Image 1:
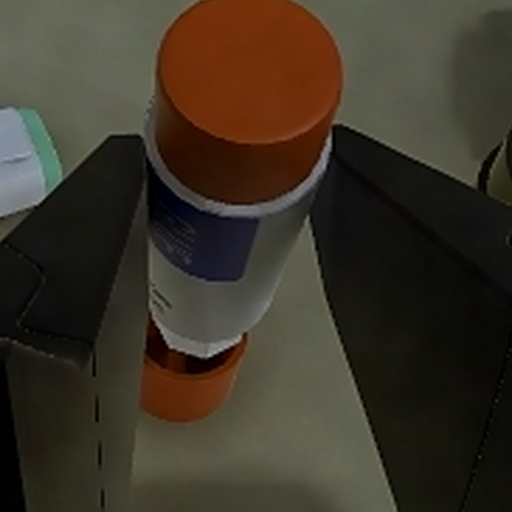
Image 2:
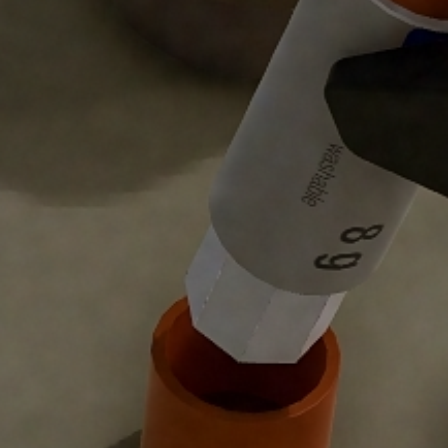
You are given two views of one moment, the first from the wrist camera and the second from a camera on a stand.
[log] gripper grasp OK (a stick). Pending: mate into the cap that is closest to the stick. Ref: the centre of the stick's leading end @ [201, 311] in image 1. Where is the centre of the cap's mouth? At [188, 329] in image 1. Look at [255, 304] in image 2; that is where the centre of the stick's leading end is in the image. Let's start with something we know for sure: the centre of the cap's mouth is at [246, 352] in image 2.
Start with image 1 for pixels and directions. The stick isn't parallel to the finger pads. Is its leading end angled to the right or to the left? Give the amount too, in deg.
0°

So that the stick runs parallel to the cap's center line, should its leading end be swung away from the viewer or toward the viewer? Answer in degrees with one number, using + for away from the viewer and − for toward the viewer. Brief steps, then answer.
If it were straight, the stick would be seen about 31° from end-on
It's seen about 18° from end-on
Its top leans 31 - 18 = 13° toward the viewer, so its leading end points away from the viewer
Answer: -13

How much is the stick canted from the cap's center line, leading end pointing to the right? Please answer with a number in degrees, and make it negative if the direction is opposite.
1

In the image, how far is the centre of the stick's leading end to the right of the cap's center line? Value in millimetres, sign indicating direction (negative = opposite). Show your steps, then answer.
Leading end at [201, 311], cap at [188, 329]
Gap along the axis ≈ 6.4 mm
Pushed straight in, it lands at [197, 330]
Its miss has a component of 8.4 px to the right
Scale that way ≈ 5.63 px/mm
Offset = 8.4 / 5.63 = 1.5 mm
Answer: 1.5
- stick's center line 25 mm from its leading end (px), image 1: [212, 261]
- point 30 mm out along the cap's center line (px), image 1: [210, 232]
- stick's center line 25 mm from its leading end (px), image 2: [320, 174]
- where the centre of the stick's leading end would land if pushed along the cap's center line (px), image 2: [250, 342]
